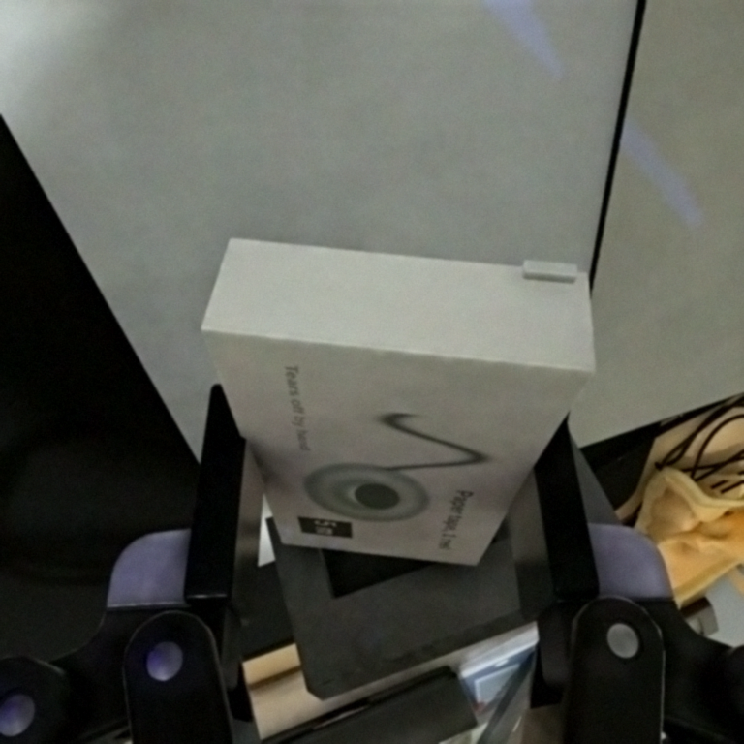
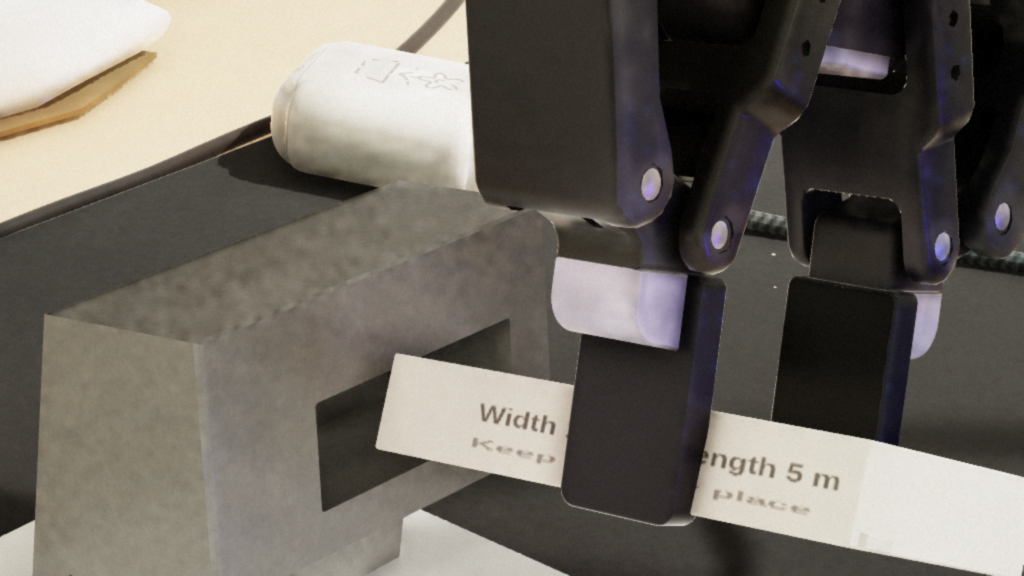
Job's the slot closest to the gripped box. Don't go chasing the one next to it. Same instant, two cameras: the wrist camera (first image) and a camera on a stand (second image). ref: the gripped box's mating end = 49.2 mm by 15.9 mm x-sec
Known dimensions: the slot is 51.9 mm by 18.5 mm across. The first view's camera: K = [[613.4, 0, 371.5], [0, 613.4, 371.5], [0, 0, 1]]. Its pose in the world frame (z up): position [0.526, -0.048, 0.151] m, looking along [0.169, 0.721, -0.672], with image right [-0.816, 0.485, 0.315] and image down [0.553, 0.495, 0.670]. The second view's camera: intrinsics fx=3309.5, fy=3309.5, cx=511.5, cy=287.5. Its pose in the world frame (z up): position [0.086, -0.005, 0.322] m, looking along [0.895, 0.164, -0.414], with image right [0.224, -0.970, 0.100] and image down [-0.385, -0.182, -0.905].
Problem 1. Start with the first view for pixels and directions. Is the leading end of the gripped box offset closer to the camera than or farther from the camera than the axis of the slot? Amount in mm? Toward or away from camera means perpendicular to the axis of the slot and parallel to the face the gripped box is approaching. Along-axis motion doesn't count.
0 mm
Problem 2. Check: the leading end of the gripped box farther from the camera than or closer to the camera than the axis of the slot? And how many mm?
0 mm
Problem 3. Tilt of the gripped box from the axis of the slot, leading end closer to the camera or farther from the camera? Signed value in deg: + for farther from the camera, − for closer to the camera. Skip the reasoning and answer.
0.5
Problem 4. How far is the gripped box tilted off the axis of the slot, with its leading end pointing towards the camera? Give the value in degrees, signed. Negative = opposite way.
-0.5
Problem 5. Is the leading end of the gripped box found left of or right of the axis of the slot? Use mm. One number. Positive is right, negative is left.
-9
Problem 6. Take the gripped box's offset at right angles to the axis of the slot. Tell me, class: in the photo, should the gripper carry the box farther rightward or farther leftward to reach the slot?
It should carry it farther rightward.
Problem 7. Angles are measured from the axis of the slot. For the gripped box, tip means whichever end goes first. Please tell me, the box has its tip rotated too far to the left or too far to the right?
Too far to the left.
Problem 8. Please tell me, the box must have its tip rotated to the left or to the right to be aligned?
To the right.
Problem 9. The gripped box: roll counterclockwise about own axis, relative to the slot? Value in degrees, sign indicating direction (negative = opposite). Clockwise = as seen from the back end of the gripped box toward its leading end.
-24.3
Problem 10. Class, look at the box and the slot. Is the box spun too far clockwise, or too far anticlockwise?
clockwise
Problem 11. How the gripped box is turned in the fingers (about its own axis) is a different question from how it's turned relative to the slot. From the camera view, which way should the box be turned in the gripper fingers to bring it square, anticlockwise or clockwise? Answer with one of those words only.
anticlockwise
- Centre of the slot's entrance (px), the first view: [415, 532]
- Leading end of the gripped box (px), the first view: [382, 524]
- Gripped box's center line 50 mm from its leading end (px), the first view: [390, 441]
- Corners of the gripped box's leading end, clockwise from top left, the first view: [293, 485], [477, 505], [477, 566], [282, 544]
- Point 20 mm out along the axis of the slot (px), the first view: [416, 506]
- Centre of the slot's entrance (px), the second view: [418, 411]
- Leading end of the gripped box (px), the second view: [478, 420]
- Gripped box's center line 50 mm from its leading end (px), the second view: [718, 467]
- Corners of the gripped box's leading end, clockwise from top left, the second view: [393, 352], [576, 394], [558, 484], [373, 448]
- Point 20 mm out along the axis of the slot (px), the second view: [515, 431]
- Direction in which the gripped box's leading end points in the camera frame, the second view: [-0.76, -0.12, 0.64]
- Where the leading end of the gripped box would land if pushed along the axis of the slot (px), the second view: [450, 414]
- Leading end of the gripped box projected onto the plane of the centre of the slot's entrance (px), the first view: [382, 531]
